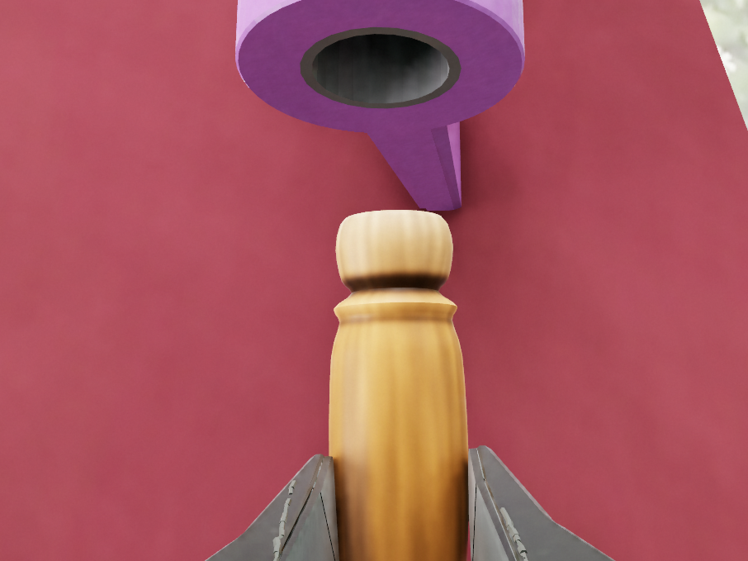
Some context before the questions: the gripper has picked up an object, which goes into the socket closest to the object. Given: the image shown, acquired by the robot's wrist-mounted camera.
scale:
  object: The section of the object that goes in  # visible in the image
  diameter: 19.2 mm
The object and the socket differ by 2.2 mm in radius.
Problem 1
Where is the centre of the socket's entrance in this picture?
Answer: (380, 71)
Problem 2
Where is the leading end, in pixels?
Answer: (393, 217)
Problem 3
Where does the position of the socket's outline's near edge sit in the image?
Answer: (380, 33)
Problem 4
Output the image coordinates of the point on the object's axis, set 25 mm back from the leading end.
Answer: (396, 376)
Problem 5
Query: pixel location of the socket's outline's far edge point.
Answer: (381, 103)
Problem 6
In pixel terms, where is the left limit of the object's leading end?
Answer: (339, 217)
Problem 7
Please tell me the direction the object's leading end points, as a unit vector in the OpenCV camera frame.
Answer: [-0.02, -1.00, 0.09]
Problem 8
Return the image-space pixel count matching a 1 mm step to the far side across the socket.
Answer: 2.9
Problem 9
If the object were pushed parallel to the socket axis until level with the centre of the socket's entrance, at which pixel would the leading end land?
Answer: (393, 46)
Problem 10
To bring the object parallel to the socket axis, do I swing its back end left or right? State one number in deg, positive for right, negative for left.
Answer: -1
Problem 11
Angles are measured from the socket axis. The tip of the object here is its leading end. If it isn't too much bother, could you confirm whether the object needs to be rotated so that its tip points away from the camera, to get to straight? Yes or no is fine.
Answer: Yes
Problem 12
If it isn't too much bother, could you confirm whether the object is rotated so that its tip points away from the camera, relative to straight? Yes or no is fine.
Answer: No
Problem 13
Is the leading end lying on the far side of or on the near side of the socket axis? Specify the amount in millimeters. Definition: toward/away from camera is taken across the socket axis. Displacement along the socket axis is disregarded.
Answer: 8.2 mm to the near side
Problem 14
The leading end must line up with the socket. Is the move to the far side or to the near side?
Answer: Far side
